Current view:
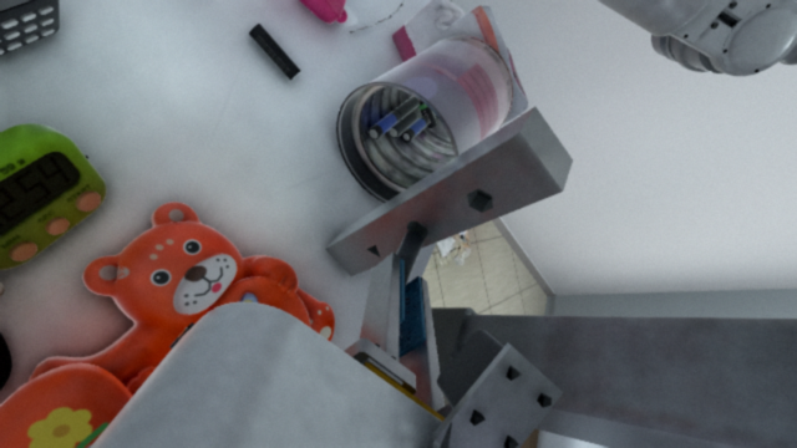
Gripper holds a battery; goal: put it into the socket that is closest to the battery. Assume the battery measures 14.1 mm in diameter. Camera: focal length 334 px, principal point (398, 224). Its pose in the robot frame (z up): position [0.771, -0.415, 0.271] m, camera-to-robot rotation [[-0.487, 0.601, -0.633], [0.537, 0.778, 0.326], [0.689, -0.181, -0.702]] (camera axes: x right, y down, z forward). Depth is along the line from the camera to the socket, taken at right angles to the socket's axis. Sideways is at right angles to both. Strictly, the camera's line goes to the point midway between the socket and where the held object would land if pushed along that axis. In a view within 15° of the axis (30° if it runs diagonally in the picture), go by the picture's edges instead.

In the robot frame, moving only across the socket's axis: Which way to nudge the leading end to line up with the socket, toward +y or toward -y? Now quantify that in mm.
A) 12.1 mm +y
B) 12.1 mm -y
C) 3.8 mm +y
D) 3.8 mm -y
D

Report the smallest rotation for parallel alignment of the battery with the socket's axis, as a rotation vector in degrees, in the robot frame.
[0, 4, -8]

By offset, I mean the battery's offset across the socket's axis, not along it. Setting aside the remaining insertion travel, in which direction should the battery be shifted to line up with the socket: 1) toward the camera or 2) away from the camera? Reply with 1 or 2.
1

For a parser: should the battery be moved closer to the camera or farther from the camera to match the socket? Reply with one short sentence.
It should be moved closer to the camera.

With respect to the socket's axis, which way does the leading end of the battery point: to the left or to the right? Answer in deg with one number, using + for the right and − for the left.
-9.4

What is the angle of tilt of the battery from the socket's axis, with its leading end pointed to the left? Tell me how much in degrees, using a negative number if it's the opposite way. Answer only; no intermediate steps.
+9.4

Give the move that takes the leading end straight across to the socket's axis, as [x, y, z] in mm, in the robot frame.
[0.0, -3.8, 4.3]

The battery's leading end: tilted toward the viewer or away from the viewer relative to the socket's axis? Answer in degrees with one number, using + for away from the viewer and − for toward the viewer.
-0.6
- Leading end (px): (415, 236)
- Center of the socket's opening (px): (417, 230)
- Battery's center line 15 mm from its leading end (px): (408, 252)
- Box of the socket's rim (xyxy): [407, 220, 428, 239]
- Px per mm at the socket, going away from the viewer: 0.9
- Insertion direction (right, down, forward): [0.49, -0.60, 0.63]
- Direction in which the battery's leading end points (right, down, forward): [0.35, -0.69, 0.63]
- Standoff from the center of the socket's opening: 0.5 mm
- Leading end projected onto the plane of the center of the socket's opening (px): (415, 235)
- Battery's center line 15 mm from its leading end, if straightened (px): (405, 250)
